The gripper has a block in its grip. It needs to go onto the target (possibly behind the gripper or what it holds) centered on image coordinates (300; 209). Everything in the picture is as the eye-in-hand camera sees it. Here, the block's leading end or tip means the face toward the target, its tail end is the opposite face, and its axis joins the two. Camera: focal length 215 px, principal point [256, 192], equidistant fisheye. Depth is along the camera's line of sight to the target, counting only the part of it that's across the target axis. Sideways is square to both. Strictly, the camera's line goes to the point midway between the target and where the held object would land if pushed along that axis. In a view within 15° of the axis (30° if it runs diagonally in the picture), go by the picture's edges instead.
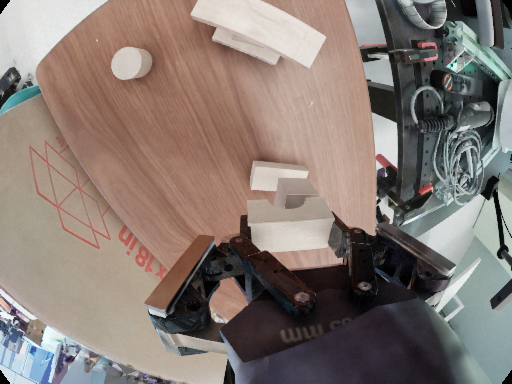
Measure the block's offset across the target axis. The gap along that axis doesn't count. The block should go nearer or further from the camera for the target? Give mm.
Further, 6.9 mm.
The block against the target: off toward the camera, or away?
toward the camera
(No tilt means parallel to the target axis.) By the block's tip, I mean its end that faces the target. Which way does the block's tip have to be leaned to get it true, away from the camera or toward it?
Toward
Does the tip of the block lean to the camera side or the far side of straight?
It leans to the far side, by 4°.
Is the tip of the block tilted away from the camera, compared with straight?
Yes
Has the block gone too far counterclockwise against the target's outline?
Yes
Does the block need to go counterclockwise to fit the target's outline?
No
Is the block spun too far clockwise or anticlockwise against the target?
anticlockwise
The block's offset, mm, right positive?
-12.6 mm
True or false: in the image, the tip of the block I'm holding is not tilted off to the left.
True
